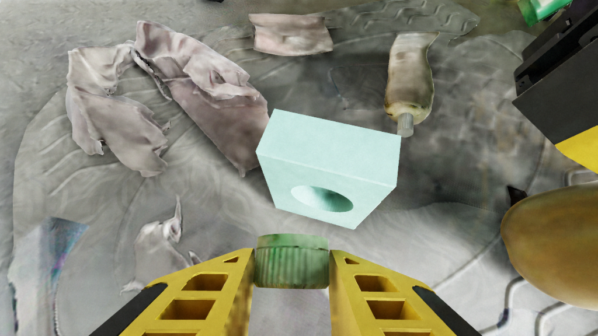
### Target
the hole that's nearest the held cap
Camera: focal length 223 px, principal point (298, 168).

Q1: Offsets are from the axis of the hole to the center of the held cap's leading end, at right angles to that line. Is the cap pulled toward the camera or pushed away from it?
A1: pulled

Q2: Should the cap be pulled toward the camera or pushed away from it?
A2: pushed

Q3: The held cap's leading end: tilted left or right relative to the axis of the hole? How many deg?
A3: left, 14.8°

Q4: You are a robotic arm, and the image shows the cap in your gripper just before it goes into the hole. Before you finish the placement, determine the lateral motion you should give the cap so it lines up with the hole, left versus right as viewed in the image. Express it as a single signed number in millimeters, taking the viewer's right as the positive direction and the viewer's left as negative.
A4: +7.4 mm

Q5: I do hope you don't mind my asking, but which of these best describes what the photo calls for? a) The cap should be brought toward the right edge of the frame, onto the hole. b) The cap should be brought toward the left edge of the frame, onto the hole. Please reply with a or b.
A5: a

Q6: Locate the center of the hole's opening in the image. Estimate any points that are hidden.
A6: (321, 200)

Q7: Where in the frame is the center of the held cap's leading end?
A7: (292, 240)

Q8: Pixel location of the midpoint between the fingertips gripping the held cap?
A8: (292, 256)

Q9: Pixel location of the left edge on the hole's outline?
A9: (290, 191)

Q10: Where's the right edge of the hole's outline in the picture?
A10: (352, 208)

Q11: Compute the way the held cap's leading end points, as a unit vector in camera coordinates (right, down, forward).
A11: [0.02, -0.89, 0.45]

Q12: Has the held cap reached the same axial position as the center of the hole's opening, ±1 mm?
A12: no

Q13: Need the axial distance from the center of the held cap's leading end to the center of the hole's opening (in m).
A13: 0.0225 m

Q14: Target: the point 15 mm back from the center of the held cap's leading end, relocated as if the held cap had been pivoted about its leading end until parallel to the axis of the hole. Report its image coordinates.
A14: (281, 279)

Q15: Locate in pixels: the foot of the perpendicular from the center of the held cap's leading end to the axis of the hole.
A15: (309, 247)

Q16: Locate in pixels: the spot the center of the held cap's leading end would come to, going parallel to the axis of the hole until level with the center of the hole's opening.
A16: (307, 190)
